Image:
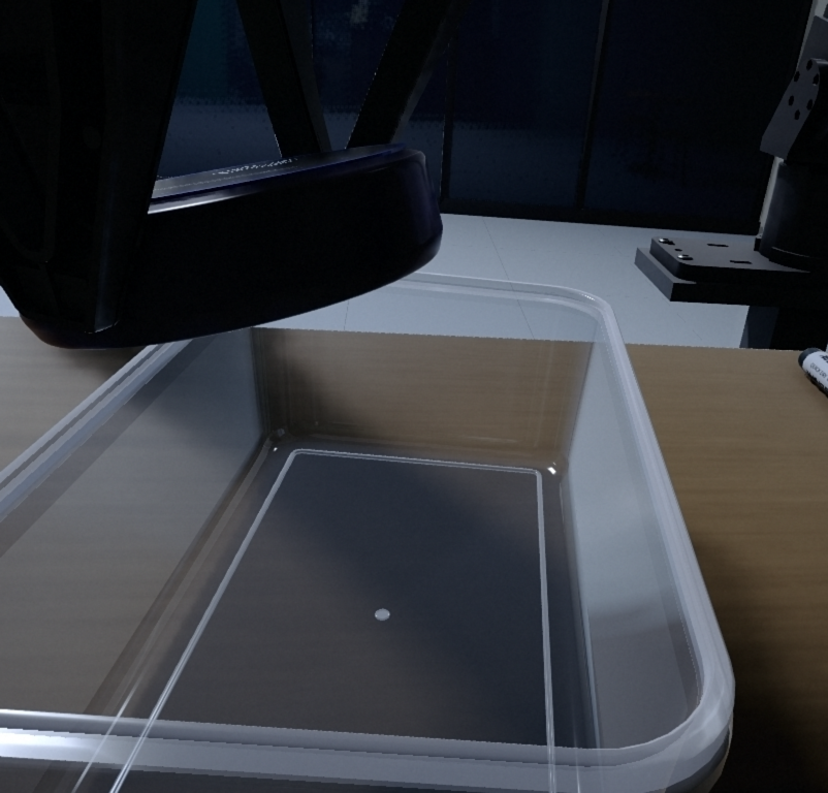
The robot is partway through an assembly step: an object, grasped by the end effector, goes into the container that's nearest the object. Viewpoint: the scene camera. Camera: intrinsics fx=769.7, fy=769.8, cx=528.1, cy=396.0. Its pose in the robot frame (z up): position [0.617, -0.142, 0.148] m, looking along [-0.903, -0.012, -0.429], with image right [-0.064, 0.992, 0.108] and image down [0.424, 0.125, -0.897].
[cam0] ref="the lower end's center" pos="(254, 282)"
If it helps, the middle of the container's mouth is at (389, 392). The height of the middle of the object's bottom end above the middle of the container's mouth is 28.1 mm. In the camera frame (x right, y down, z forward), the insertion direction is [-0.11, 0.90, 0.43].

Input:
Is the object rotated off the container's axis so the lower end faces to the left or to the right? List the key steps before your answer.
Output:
Lower end at (254, 282)
20 mm back along its center line: (224, 181)
If it were straight, that would be at (249, 181)
The difference has a component of 26.3 px to the left
At about 5.58 px/mm, that's 26.3 / 5.58 = 4.7 mm
Its back end leans asin(4.7 / 20) = 14° that way, so its lower end points to the right
Final answer: Right
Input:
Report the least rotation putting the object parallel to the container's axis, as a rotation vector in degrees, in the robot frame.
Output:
[-15, 3, 0]
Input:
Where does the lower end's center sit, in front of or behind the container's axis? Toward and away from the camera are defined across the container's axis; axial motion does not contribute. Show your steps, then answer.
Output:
Lower end at (254, 282), container at (389, 392)
Gap along the axis ≈ 28.1 mm
Pushed straight in, it lands at (260, 407)
Its miss has a component of 14.3 px toward the viewer
Scale that way ≈ 1.97 px/mm
Offset = 14.3 / 1.97 = 7.3 mm
Final answer: In front
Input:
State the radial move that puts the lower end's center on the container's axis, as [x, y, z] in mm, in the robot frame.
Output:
[-15.2, 24.9, 0.0]
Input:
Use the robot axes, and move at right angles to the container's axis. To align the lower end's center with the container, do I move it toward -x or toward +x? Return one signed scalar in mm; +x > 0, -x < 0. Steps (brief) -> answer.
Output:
Move to the right ≈ 28.3 mm, along [-0.29, 0.96, 0.00]
Move away from the viewer ≈ 7.2 mm, along [-0.96, -0.29, 0.00]
x: 28.3 × -0.29 + 7.2 × -0.96 = -15.1 mm
Final answer: -15.1
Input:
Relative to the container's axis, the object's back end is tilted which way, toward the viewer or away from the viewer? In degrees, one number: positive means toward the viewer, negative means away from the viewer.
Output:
-7
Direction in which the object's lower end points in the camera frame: [0.15, 0.92, 0.37]
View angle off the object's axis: 80°
